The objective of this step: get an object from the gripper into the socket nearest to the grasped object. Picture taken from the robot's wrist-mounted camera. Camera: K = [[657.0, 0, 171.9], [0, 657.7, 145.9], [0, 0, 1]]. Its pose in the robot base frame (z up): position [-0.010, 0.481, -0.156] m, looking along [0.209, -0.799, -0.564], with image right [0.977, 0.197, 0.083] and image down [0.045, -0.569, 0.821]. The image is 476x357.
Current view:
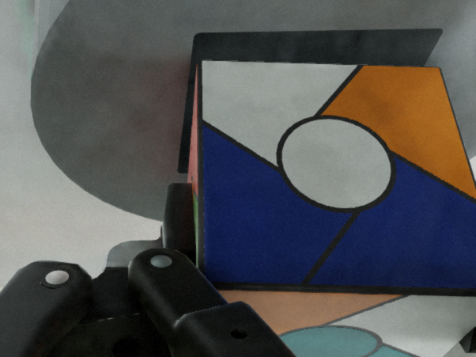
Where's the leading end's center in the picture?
(298, 135)

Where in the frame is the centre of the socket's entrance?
(294, 109)

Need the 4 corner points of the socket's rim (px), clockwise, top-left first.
(194, 32), (445, 28), (368, 166), (176, 173)

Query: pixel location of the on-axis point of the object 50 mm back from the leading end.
(319, 314)

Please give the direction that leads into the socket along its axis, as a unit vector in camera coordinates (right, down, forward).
[-0.08, -0.82, 0.56]

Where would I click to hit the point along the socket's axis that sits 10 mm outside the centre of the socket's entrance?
(301, 140)

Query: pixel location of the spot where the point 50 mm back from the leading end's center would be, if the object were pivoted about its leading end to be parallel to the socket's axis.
(340, 316)

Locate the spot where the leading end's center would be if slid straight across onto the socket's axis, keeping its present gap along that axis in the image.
(298, 124)

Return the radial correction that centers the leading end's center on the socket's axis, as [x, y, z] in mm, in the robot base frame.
[-1.8, 4.9, 0.0]

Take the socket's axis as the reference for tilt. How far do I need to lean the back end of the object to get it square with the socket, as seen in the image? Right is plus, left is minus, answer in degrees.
5°

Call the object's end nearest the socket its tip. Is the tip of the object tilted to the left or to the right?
The tip is tilted to the right.

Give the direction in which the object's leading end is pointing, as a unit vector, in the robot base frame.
[0.11, -0.01, -0.99]

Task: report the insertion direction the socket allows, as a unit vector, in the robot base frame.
[0.00, 0.00, -1.00]

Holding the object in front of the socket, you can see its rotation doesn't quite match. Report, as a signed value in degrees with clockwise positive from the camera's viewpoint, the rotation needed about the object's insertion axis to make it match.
+2 degrees

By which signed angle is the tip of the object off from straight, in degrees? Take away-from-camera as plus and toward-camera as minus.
+3°

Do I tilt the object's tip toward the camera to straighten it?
Yes.

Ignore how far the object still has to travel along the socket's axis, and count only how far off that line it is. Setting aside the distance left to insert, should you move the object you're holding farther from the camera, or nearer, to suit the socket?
Nearer
